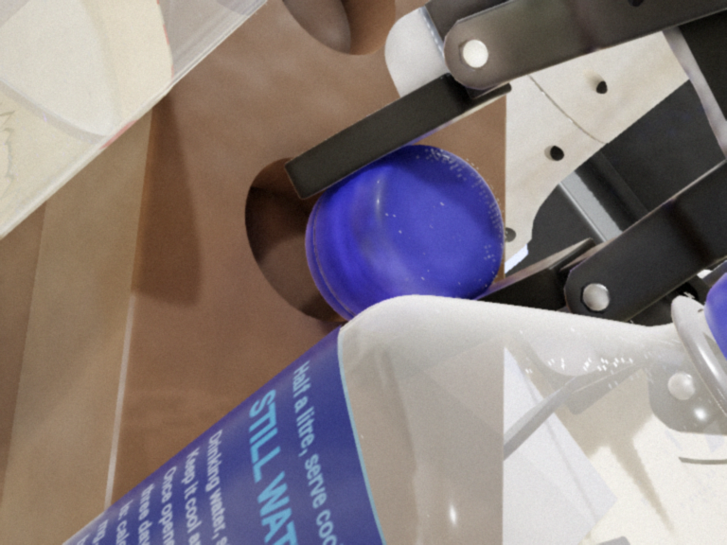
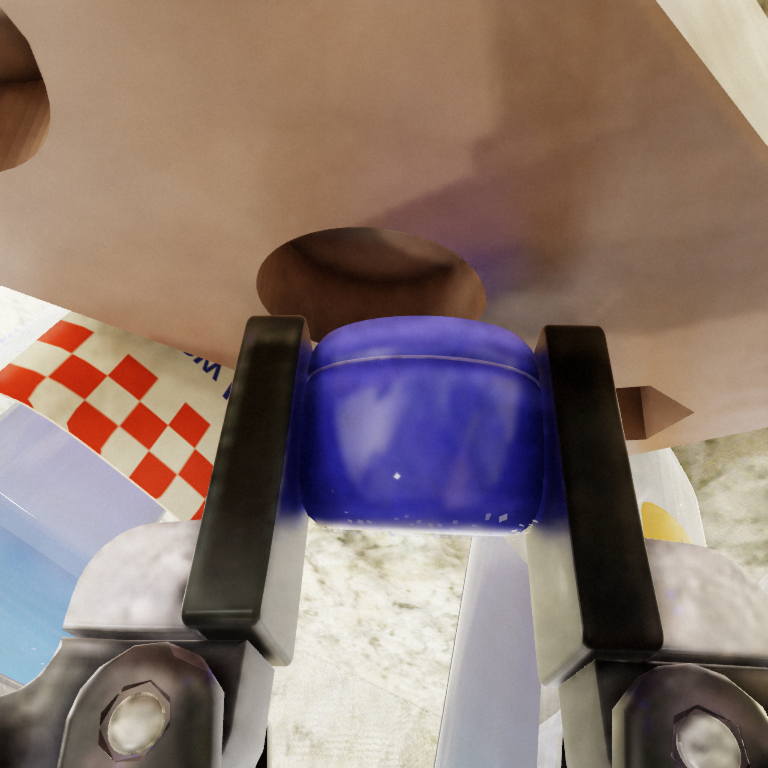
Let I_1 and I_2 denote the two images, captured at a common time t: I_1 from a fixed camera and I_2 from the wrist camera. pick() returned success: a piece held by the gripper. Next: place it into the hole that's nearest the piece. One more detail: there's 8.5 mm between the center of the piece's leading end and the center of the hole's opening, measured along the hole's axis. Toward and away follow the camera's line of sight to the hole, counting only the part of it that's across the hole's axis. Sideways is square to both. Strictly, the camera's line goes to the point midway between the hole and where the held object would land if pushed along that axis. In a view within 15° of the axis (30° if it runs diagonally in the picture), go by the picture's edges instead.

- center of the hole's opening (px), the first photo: (316, 239)
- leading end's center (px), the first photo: (371, 256)
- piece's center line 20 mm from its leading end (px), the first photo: (433, 225)
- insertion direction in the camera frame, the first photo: [-0.64, 0.34, 0.69]
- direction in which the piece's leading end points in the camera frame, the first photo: [-0.53, 0.26, 0.81]
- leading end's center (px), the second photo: (422, 351)
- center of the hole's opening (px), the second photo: (371, 301)
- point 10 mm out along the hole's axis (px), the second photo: (365, 364)
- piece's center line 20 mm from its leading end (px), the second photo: (418, 505)
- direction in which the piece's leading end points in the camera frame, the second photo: [0.04, -0.97, 0.25]
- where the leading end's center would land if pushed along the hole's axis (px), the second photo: (425, 297)
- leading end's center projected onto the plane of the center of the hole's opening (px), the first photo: (341, 272)
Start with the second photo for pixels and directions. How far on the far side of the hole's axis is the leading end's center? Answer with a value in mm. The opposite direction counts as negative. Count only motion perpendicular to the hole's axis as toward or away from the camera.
-2
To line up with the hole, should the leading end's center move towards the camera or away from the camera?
away
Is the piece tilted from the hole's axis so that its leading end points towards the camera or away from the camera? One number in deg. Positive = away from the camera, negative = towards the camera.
-10
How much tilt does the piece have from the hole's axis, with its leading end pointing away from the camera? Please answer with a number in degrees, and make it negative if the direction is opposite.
-10
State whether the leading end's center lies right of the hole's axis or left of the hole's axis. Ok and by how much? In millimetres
right, 7 mm
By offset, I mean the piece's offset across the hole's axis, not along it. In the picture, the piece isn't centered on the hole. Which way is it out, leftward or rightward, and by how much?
Rightward, 7 mm
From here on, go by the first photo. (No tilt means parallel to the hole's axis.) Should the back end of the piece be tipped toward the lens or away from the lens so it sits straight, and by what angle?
Away from the lens, 10°
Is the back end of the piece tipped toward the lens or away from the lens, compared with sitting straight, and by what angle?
Toward the lens, 10°
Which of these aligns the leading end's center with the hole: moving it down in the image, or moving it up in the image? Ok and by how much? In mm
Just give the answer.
up, 8 mm
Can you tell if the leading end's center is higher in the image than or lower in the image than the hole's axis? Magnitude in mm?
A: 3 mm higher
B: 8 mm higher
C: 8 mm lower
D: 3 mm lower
C
